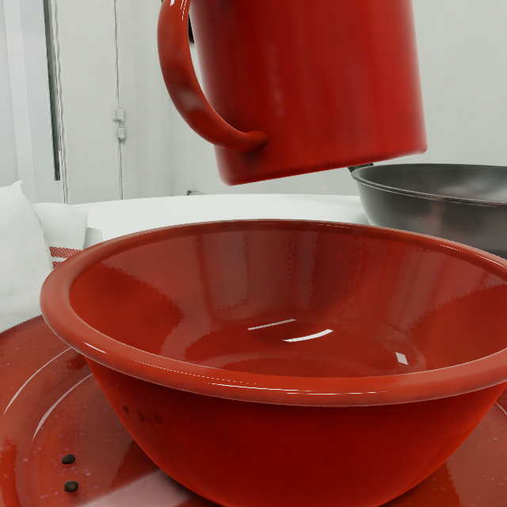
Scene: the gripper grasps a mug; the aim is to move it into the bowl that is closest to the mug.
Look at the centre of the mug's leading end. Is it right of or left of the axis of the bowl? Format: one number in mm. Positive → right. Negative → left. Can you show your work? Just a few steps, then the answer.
Lower end at (322, 171), bowl at (294, 270)
Gap along the axis ≈ 30.5 mm
Pushed straight in, it lands at (317, 246)
Its miss has a component of 21.4 px right
Scale that way ≈ 2.68 px/mm
Offset = 21.4 / 2.68 = 8.0 mm
=> 8.0
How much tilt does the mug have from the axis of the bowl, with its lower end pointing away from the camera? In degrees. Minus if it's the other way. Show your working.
If it were straight, the mug would be seen about 83° from end-on
It's seen about 90° from end-on
Its upper end leans 90 - 83 = 7° away from the camera, so its lower end points towards the camera
=> -7
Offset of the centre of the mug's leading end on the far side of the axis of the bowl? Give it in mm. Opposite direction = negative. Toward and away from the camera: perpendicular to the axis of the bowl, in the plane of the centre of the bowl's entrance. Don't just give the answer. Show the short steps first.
Lower end at (322, 171), bowl at (294, 270)
Gap along the axis ≈ 30.5 mm
Pushed straight in, it lands at (317, 246)
Its miss has a component of 25.1 px away from the camera
Scale that way ≈ 0.74 px/mm
Offset = 25.1 / 0.74 = 33.9 mm
=> 33.9
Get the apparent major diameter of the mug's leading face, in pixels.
208
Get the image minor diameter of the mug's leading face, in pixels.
1
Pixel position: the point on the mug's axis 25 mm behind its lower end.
(312, 106)
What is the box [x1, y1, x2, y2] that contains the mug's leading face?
[222, 153, 427, 187]
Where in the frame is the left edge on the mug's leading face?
(223, 187)
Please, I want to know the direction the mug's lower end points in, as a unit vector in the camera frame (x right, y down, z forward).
[0.16, 0.98, 0.13]
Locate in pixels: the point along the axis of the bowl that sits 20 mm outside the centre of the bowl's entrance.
(297, 214)
